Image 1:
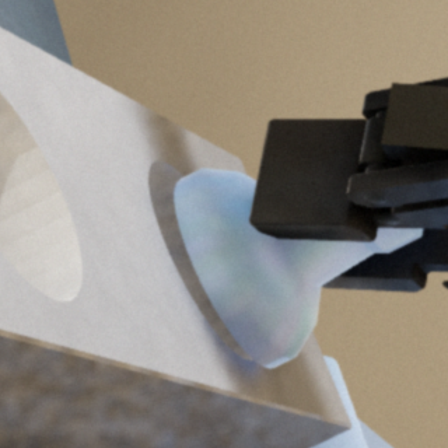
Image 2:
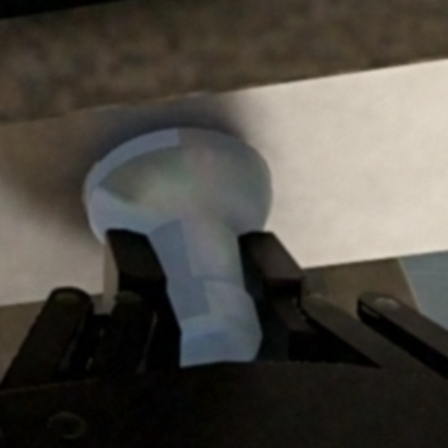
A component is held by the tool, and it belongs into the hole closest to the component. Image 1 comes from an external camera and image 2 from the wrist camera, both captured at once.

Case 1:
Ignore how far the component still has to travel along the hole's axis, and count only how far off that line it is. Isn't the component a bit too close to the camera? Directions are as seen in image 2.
Yes

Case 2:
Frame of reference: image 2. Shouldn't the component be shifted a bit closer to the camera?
No
